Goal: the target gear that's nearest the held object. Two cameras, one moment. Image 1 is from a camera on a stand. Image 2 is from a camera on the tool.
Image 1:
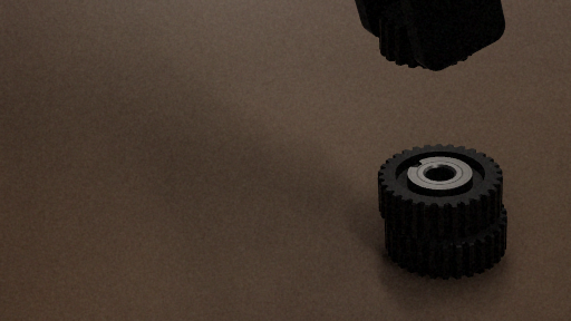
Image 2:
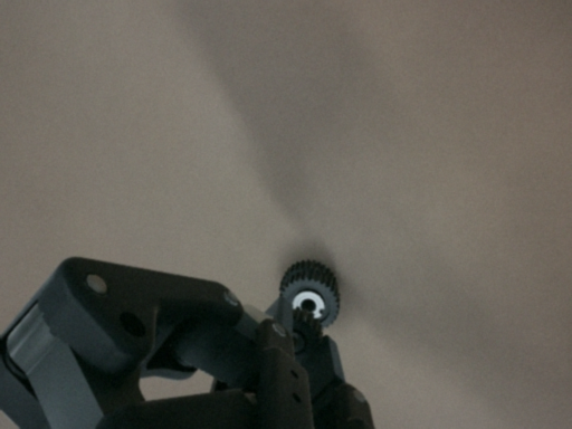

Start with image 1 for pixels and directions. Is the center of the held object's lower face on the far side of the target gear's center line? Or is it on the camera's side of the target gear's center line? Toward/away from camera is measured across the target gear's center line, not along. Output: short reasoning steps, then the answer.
Image 1: leading end at [427, 49], target gear at [439, 172]
Image 2: leading end at [296, 329], target gear at [308, 306]
Let g be the gap along the axis, d the offset away from image 1's camera, and s the offset to the right in image 1
s ≈ -2.8 mm
In image 1 it looks 29.2 mm out along the axis: 0.86 g + 0.51 d = 29.2
In image 2 it looks 10.6 mm out along the axis: 0.5 g + 0.77 d + 0.4 s = 10.6
Solving: g = 40.5 mm, d = -11.1 mm
So: camera's side
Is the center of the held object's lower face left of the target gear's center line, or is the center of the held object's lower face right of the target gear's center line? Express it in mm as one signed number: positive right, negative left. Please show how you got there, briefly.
Leading end at [427, 49], target gear at [439, 172]
Gap along the axis ≈ 40.3 mm
Pushed straight on, it lands at [428, 194]
Its miss has a component of 11.0 px left
Scale that way ≈ 3.91 px/mm
Offset = 11.0 / 3.91 = 2.8 mm
So: -2.8
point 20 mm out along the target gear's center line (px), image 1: [439, 104]
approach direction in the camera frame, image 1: [0.08, 0.87, 0.49]
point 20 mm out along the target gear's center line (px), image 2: [303, 326]
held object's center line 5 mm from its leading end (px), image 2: [295, 335]
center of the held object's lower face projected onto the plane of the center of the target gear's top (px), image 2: [308, 287]
